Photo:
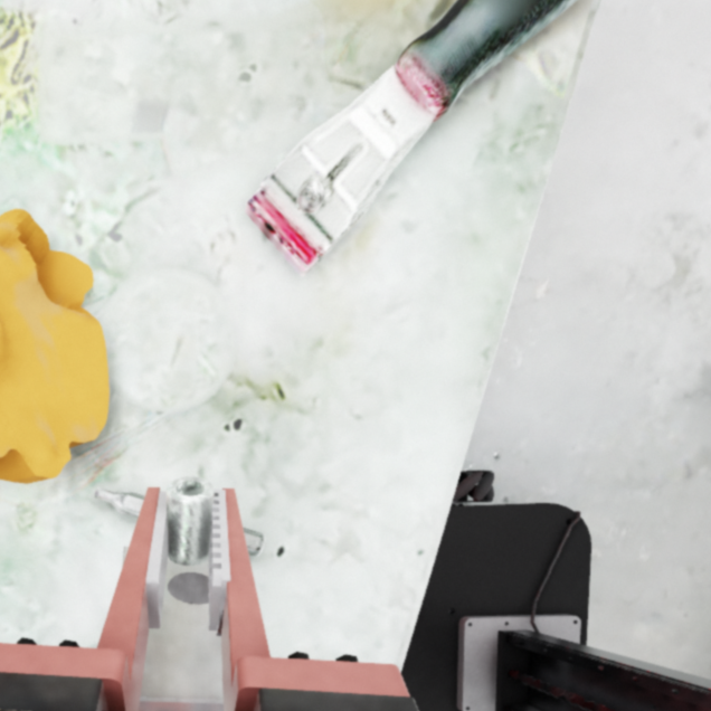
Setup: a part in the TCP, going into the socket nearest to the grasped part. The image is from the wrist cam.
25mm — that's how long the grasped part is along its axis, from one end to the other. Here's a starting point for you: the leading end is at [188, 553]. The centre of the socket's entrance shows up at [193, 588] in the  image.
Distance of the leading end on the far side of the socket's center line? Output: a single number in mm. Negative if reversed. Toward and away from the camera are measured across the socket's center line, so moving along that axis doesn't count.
-2.9

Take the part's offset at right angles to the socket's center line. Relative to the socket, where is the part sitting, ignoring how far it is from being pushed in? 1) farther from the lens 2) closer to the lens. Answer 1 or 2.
2

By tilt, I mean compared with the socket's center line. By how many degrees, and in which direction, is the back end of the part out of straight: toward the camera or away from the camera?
8°, toward the camera

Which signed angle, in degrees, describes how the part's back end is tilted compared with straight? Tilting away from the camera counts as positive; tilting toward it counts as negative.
-8°

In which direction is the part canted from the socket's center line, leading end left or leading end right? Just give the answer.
Right

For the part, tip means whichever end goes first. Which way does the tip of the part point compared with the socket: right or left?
Right
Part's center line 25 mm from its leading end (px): [190, 488]
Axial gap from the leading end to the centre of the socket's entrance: 16.4 mm
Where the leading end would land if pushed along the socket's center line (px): [183, 592]
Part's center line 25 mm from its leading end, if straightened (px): [198, 483]
